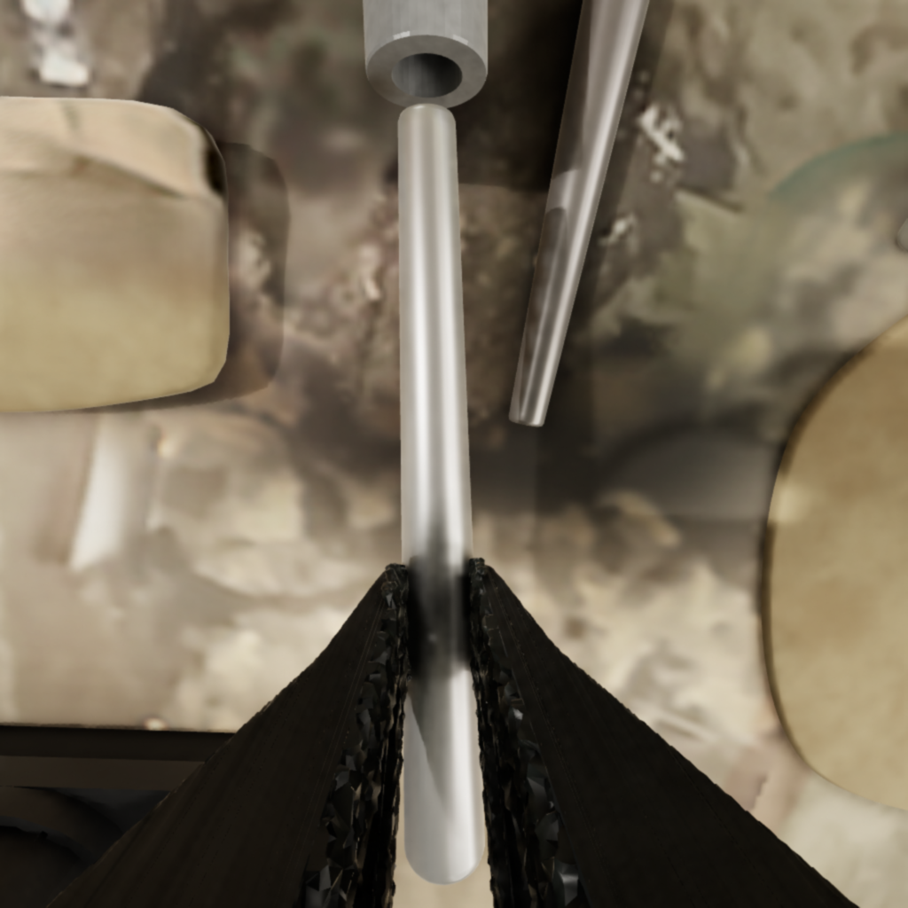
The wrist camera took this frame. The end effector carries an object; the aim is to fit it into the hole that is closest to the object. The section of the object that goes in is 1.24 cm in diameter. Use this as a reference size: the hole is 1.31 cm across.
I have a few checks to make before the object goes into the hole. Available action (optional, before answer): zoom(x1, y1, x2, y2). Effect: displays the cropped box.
zoom(250, 0, 640, 390)
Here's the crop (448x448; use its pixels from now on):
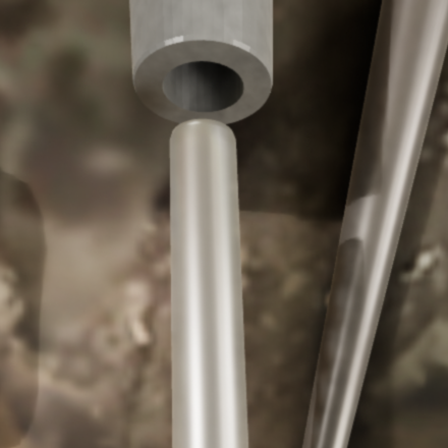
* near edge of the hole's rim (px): (202, 61)
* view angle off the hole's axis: 61 degrees
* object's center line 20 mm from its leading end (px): (206, 269)
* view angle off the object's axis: 63 degrees

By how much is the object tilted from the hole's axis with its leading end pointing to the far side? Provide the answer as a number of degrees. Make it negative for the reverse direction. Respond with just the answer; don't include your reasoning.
1

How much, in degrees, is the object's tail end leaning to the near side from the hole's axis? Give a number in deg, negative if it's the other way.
1
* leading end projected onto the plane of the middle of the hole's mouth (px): (201, 72)

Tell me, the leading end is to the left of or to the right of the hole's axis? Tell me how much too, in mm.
0 mm
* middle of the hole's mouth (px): (203, 88)
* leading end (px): (202, 134)

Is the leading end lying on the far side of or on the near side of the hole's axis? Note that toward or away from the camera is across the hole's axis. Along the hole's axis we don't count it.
near side

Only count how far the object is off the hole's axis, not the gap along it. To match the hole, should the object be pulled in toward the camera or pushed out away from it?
Pushed out
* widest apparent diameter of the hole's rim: 82 px
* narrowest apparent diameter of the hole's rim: 51 px
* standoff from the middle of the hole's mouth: 9 mm

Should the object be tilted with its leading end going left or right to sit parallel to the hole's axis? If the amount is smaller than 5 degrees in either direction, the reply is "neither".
neither
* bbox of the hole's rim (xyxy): [162, 61, 243, 112]
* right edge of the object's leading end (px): (235, 135)
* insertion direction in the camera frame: [-0.01, -0.99, -0.17]
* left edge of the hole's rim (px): (162, 88)
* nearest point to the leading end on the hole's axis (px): (204, 147)
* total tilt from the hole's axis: 1 degree
